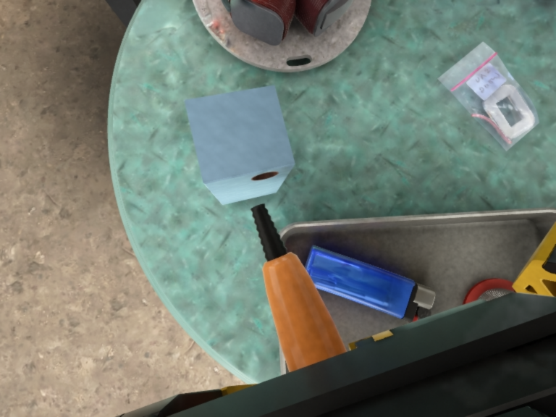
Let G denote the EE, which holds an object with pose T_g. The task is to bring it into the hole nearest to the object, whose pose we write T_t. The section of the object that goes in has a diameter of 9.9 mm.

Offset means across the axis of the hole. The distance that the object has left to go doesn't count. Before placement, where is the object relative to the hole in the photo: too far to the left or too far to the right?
It's too far to the left.
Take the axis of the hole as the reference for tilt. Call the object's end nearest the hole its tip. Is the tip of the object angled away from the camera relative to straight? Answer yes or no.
yes
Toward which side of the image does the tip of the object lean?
Left
